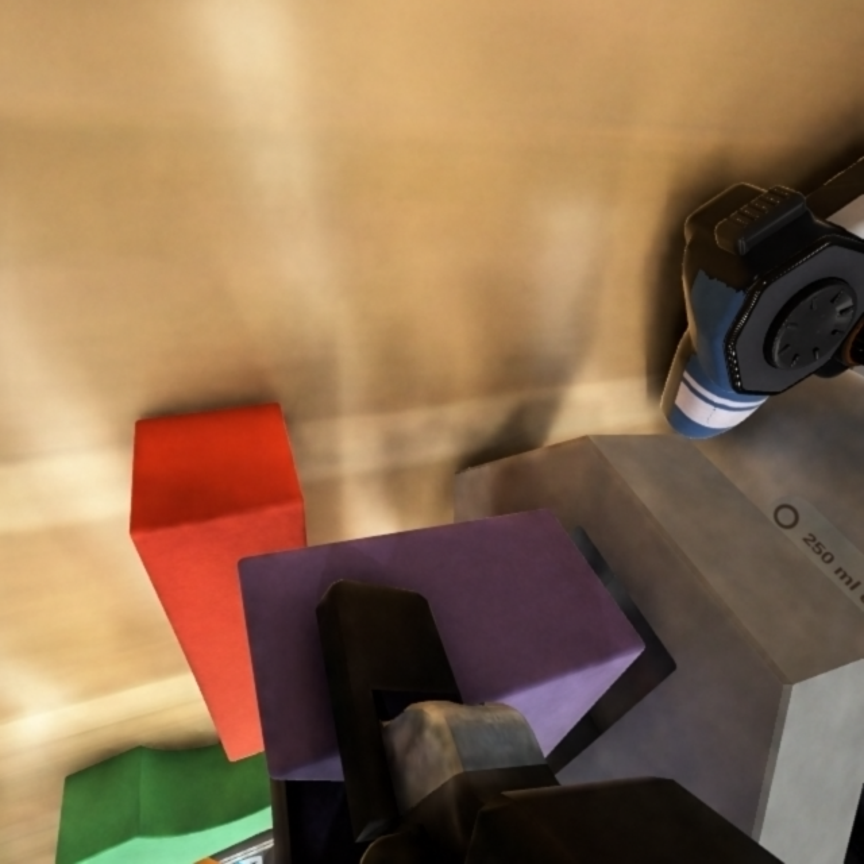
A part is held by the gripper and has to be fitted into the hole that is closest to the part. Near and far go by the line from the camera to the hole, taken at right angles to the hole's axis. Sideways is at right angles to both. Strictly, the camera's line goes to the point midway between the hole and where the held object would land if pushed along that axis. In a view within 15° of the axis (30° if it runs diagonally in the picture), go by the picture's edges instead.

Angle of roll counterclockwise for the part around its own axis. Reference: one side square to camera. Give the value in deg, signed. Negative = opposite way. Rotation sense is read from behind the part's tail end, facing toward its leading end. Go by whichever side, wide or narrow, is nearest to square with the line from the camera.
20
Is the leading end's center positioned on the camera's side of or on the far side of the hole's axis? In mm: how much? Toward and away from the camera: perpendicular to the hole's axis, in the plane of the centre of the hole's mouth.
camera's side, 4.5 mm
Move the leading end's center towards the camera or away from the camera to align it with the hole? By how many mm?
away, 4.5 mm
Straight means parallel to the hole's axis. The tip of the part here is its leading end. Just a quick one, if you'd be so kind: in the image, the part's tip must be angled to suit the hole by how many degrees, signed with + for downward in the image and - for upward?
+3°
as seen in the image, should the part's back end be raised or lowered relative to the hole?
it should be raised.
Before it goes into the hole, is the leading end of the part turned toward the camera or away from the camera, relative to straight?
toward
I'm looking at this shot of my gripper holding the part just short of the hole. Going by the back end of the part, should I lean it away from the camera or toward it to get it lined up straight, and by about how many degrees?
Toward the camera, 3°
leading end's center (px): [537, 653]
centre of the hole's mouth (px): [555, 666]
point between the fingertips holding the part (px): [344, 629]
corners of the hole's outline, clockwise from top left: [579, 522], [678, 667], [534, 794], [480, 666]
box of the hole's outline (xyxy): [480, 522, 678, 794]
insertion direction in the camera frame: [0.90, -0.01, 0.45]
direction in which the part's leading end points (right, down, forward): [0.90, -0.07, 0.43]
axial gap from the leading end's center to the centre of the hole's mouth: 7.7 mm
